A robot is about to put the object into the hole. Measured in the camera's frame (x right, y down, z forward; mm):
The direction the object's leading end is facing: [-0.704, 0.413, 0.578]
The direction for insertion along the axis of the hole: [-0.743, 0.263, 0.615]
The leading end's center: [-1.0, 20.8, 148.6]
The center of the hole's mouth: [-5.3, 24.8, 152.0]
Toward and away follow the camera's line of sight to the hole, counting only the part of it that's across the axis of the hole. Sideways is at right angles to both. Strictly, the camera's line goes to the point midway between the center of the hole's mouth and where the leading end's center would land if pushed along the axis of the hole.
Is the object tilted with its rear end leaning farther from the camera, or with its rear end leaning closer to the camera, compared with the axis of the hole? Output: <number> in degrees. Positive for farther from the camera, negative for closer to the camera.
1
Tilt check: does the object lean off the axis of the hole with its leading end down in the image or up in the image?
Down
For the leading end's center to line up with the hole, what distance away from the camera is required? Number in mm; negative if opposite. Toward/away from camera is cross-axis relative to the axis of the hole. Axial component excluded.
0
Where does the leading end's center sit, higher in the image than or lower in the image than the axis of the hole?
Higher
